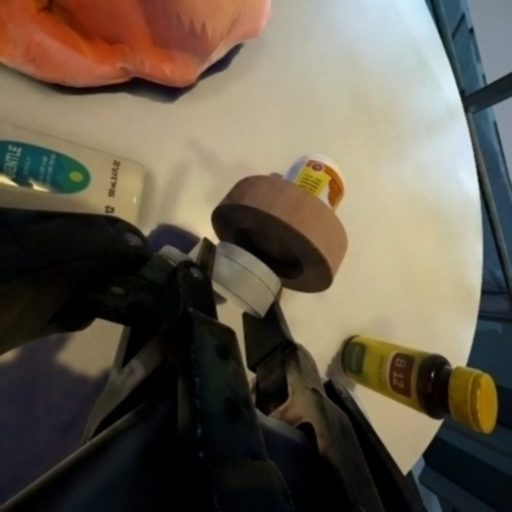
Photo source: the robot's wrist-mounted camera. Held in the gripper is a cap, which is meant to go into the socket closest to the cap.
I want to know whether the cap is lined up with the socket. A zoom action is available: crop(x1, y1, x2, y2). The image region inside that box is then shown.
crop(190, 170, 350, 330)
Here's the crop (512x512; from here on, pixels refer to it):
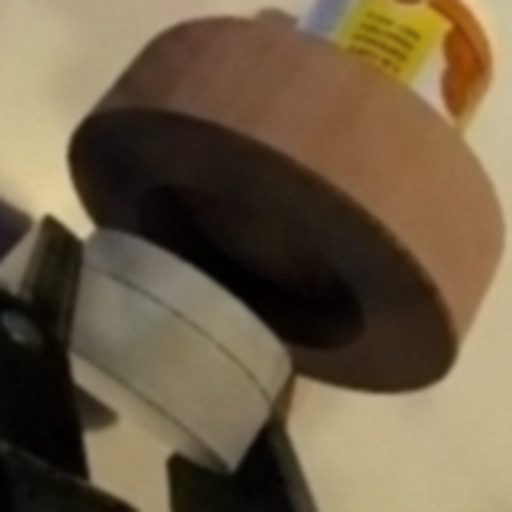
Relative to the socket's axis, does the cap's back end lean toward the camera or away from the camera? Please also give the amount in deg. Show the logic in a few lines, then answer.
If it were straight, the cap would be seen about 71° from end-on
It's seen about 75° from end-on
Its back end leans 75 - 71 = 4° away from the camera, so its leading end points toward the camera
So: away, 4°
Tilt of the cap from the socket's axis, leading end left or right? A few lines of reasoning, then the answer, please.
Leading end at [187, 307]
10 mm back along its center line: [150, 359]
If it were straight, that would be at [152, 359]
The difference has a component of 1.9 px left
At about 6.57 px/mm, that's 1.9 / 6.57 = 0.3 mm
Its back end leans asin(0.3 / 10) = 2° that way, so its leading end points right
So: right
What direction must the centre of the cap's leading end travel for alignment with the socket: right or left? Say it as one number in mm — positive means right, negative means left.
+4.9
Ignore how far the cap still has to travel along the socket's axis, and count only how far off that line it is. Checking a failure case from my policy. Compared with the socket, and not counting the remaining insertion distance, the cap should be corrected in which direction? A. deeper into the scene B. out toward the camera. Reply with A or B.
A
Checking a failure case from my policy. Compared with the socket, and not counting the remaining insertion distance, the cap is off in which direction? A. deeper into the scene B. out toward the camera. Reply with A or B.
B
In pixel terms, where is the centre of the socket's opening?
[244, 274]
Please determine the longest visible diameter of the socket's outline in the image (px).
261 px
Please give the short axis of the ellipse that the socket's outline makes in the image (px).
106 px
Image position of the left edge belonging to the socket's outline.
[136, 204]
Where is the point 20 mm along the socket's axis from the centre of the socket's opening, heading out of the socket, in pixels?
[181, 373]
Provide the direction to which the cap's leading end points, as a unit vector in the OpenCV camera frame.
[0.54, -0.78, 0.31]
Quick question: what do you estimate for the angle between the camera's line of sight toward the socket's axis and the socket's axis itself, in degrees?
66°
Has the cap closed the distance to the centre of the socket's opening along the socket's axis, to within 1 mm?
no
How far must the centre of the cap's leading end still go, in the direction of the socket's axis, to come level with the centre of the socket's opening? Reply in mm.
11.5 mm
